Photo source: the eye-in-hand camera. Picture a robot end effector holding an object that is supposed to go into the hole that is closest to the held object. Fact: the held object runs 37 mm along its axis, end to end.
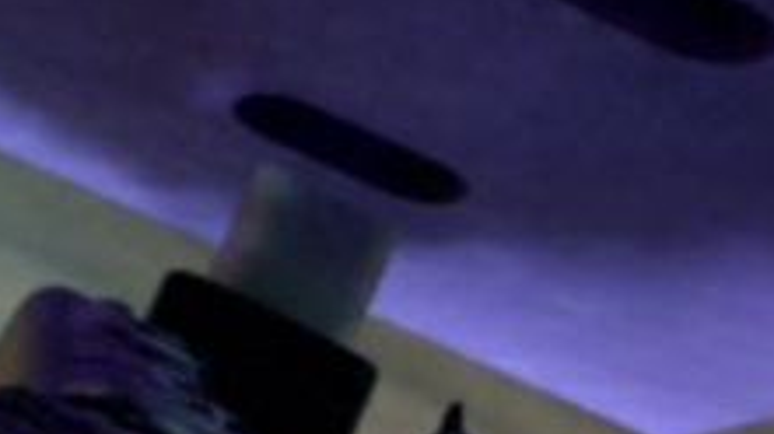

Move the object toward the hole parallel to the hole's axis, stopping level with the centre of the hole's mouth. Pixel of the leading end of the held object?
(352, 134)

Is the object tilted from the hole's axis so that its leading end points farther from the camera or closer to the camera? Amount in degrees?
8° closer

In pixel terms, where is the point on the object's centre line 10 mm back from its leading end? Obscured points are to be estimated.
(247, 380)

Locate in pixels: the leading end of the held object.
(330, 199)

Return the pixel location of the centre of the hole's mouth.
(350, 150)

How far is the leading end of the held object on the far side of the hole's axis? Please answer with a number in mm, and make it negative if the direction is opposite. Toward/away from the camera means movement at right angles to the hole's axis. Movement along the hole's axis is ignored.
-2

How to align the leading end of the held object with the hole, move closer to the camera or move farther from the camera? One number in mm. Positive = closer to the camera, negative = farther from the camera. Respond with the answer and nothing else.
-2

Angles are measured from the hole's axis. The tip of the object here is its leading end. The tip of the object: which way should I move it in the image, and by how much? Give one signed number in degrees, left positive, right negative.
6°

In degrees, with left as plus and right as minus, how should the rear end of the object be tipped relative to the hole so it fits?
-6°
